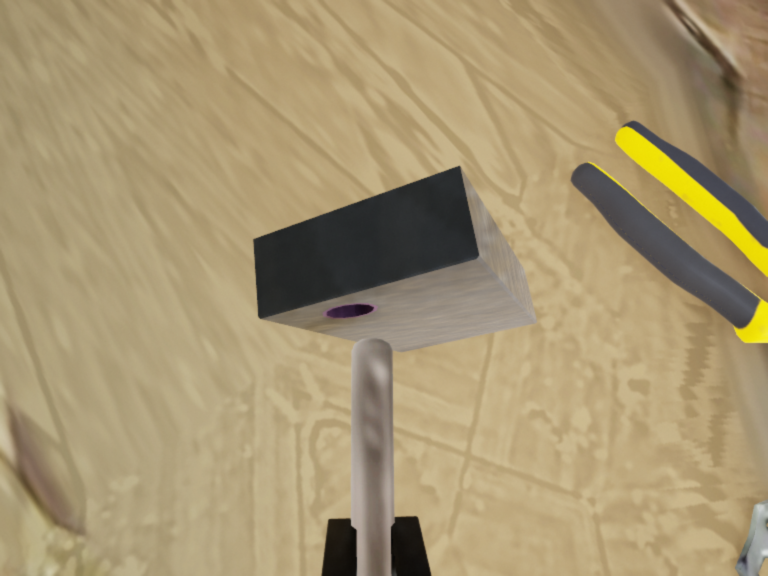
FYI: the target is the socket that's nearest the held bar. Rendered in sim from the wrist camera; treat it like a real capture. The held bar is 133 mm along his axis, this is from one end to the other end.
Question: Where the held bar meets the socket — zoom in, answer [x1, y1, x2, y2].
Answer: [300, 280, 510, 490]
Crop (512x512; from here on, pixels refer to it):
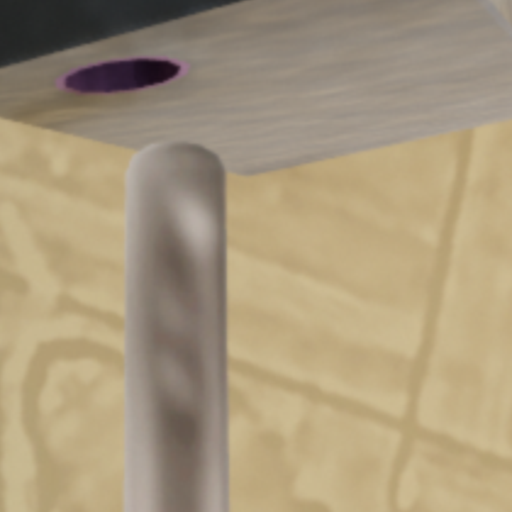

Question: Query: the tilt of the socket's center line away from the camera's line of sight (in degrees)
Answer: 75

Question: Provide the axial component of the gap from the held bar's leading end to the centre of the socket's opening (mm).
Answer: 8.3

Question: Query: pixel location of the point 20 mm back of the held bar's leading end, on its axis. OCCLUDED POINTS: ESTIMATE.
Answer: [176, 310]

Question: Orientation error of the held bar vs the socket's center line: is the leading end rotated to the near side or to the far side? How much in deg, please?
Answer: 7° to the near side

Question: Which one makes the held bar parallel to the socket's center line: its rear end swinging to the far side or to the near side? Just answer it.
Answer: near side

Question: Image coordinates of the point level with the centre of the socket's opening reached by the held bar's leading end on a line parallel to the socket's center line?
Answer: [165, 75]

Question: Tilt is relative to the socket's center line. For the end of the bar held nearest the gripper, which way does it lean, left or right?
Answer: left

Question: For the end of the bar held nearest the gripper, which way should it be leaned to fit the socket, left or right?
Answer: right

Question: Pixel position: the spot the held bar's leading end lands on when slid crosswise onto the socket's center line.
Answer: [130, 143]

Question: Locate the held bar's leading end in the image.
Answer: [174, 140]

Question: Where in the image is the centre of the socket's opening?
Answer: [122, 76]

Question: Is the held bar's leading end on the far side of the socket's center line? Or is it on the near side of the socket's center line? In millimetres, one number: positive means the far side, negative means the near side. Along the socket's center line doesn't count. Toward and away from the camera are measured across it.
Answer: 2.1

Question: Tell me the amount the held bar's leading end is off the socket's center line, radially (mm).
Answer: 5.6
